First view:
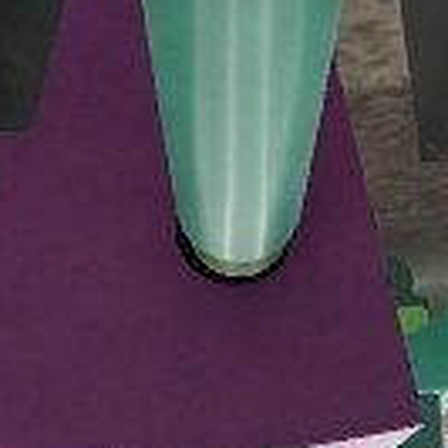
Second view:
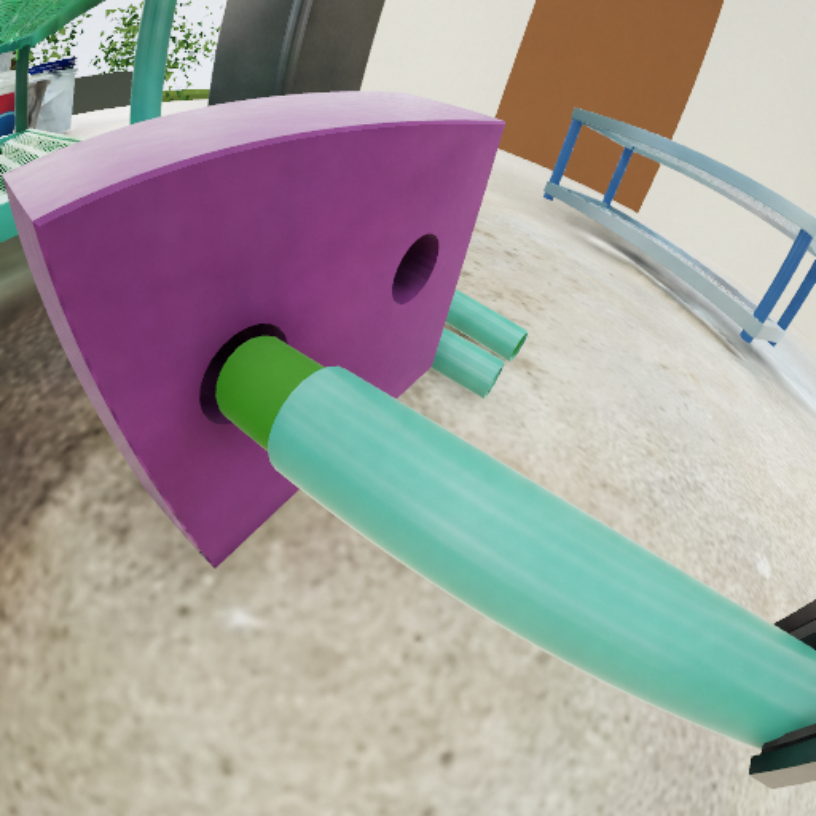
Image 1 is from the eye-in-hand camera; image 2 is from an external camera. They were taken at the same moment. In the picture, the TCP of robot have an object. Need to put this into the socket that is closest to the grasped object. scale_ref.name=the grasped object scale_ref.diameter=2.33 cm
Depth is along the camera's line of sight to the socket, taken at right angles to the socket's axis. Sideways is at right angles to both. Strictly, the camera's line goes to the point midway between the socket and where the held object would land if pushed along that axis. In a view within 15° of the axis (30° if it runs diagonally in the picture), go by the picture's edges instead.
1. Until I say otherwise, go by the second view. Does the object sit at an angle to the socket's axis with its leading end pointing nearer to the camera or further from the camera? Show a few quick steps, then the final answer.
If it were straight, the object would be seen about 54° from end-on
It's seen about 52° from end-on
Its rear end leans 54 - 52 = 2° nearer to the camera, so its leading end points further from the camera
So: further

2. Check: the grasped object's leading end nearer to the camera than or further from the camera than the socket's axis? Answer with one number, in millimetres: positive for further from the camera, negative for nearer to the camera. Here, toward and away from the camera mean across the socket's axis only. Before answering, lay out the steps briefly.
The second view: leading end at [251, 377], socket at [246, 375]
The first view: leading end at [238, 232], socket at [235, 229]
Let g be the gap along the axis, d the offset away from the second view's camera, and s the offset downward in the second view
s ≈ -0.4 mm
In the second view it looks 0.9 mm out along the axis: 0.81 g + 0.59 d = 0.9
In the first view it looks 0.7 mm across the axis (right is positive): -0.6 d + 0.8 s = 0.7
Solving: g = 2.3 mm, d = -1.7 mm
So: -1.7

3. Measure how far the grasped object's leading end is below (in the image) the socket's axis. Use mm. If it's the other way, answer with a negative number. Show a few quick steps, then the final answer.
Leading end at [251, 377], socket at [246, 375]
Gap along the axis ≈ 2.5 mm
Pushed straight in, it lands at [244, 371]
Its miss has a component of 2.1 px toward the top of the picture
Scale that way ≈ 4.59 px/mm
Offset = 2.1 / 4.59 = 0.5 mm
So: -0.5

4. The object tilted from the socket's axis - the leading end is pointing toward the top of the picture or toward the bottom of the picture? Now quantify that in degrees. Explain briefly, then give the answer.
Leading end at [251, 377]
50 mm back along its center line: [453, 514]
If it were straight, that would be at [447, 524]
The difference has a component of 11.7 px toward the top of the picture
At about 5.82 px/mm, that's 11.7 / 5.82 = 2.0 mm
Its rear end leans asin(2.0 / 50) = 2° that way, so its leading end points toward the bottom of the picture
So: 2° down
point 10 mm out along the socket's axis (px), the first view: [235, 211]
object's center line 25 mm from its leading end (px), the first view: [238, 193]
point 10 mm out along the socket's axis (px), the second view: [276, 400]
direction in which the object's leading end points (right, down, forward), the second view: [-0.82, -0.49, 0.30]
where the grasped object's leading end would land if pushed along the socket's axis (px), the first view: [238, 236]
